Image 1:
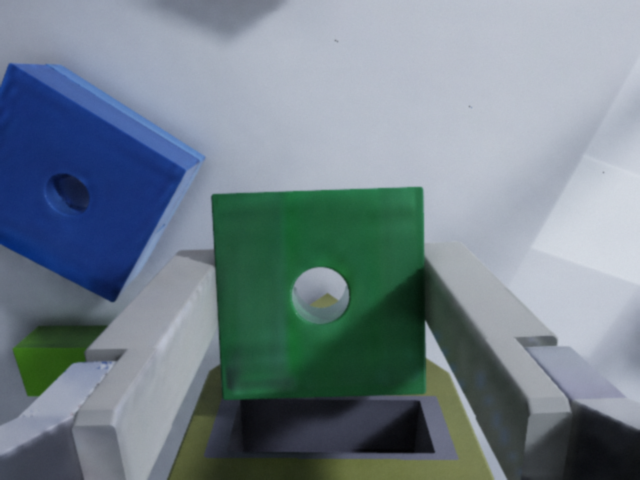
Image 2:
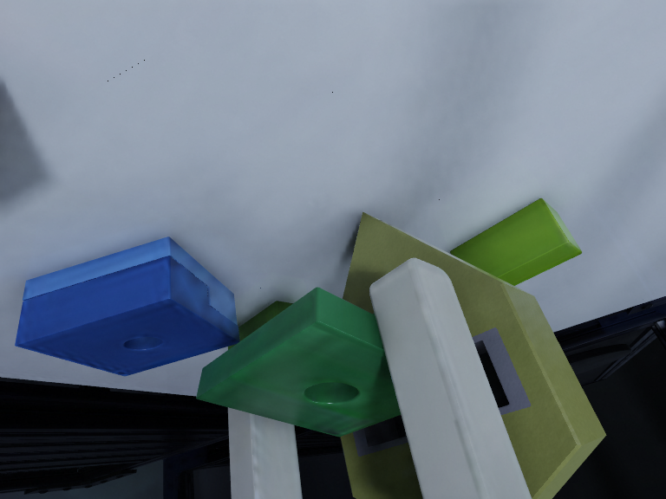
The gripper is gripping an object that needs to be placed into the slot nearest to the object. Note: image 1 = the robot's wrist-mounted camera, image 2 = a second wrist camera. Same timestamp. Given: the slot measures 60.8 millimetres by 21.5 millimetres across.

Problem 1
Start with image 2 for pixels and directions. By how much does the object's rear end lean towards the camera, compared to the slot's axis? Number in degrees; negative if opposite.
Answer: -7
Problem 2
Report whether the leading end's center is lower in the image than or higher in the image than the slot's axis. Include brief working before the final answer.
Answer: Leading end at (394, 387), slot at (421, 397)
Gap along the axis ≈ 12.2 mm
Pushed straight in, it lands at (413, 387)
Its miss has a component of 10.7 px up in the image
Scale that way ≈ 2.85 px/mm
Offset = 10.7 / 2.85 = 3.8 mm
Final answer: higher
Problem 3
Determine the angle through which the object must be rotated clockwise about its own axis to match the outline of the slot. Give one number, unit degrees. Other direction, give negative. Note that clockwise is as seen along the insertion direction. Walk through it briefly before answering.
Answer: Across its leading end, its midline runs from (391, 361) to (397, 416)
Matched to the slot, that would run from (391, 361) to (397, 416)
So it's rolled about 0°
Final answer: 0
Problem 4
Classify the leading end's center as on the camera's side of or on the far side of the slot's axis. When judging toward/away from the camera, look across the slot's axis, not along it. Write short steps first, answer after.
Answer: Image 2: leading end at (394, 387), slot at (421, 397)
Image 1: leading end at (323, 383), slot at (330, 424)
Let g be the gap along the axis, d the offset away from image 2's camera, and s the offset downward in image 2
s ≈ -3.8 mm
In image 2 it looks 9.0 mm out along the axis: 0.53 g + 0.85 d + 0.02 s = 9.0
In image 1 it looks 11.7 mm out along the axis: 0.71 g + 0.16 d - 0.69 s = 11.7
Solving: g = 12.1 mm, d = 3.1 mm
Final answer: far side
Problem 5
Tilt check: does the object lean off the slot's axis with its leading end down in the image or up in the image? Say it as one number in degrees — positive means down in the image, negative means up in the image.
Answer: 15
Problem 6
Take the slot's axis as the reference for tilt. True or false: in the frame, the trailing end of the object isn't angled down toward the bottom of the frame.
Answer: True
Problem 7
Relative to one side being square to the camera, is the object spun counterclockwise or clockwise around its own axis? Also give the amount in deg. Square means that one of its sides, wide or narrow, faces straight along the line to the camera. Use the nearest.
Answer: counterclockwise, 33 degrees
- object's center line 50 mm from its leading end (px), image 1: (318, 223)
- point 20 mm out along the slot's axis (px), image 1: (331, 371)
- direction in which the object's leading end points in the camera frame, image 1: [0.03, 1.00, 0.08]
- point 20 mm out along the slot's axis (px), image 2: (389, 399)
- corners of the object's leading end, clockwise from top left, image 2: (338, 386), (457, 330), (471, 389), (339, 437)
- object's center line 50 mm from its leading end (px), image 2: (279, 343)
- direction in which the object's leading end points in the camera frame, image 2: [0.75, 0.43, 0.50]
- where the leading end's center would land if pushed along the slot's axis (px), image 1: (323, 413)
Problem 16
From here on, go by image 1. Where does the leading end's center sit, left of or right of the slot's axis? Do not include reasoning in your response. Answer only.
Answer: left
